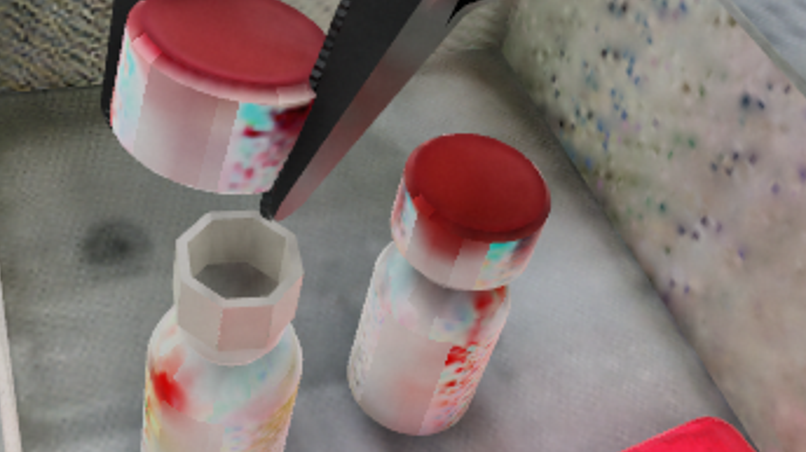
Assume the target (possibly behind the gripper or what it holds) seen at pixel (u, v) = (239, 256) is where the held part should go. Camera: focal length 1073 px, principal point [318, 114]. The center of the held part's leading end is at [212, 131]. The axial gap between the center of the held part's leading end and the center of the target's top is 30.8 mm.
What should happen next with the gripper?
Tilt the held part's tail end 6 deg left and 10 deg toward the camera, pivoting on its bottom. Shift the held part 5 mm right and 8 mm away from the camera. Then guide it straight on.

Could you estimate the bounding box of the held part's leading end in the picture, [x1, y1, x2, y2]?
[109, 74, 312, 198]

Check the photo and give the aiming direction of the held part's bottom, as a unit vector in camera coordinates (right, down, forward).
[-0.26, 0.81, 0.52]

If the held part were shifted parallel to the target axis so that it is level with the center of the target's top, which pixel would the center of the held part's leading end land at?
[194, 301]

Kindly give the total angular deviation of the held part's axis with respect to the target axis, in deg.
12 deg
